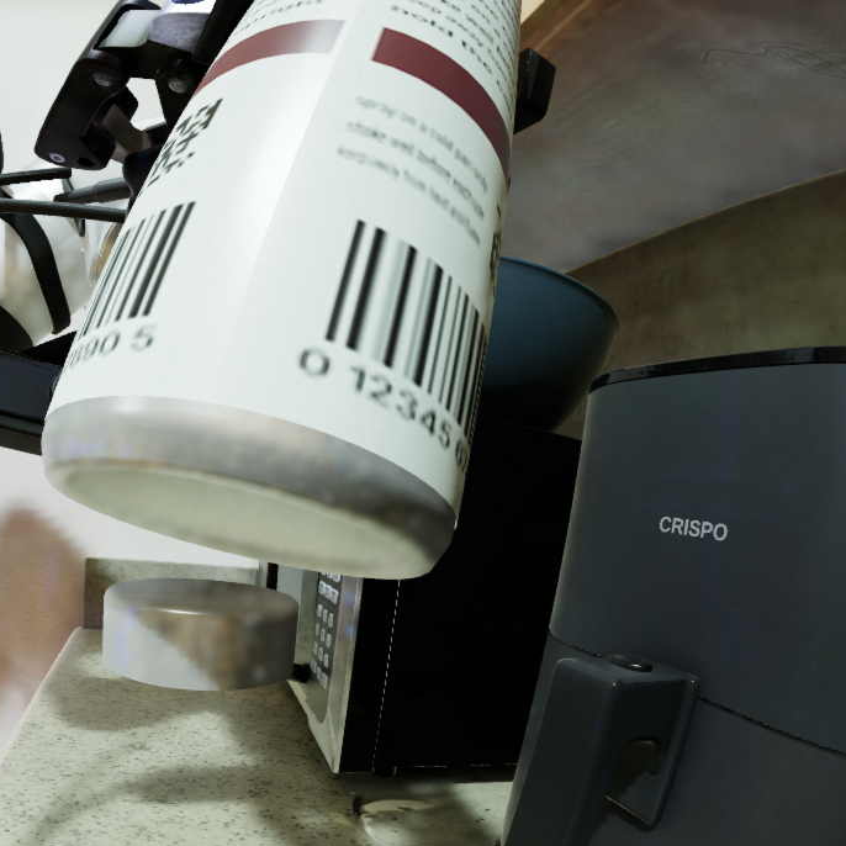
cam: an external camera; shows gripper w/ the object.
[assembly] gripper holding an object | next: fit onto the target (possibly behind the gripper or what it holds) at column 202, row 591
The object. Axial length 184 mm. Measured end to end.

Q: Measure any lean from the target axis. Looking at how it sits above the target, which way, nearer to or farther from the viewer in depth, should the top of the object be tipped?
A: Toward the viewer
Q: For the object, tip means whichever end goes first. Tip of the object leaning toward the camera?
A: Yes
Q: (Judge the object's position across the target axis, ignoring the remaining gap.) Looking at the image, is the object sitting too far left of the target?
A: No
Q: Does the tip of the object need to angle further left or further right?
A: Further right
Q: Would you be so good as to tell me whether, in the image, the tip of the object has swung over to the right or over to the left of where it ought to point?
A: It has swung 9° over to the left.
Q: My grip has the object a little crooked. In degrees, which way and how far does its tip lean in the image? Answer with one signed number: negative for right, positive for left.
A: 9°
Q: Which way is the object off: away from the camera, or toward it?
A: toward
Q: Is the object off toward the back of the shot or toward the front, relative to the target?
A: Toward the front
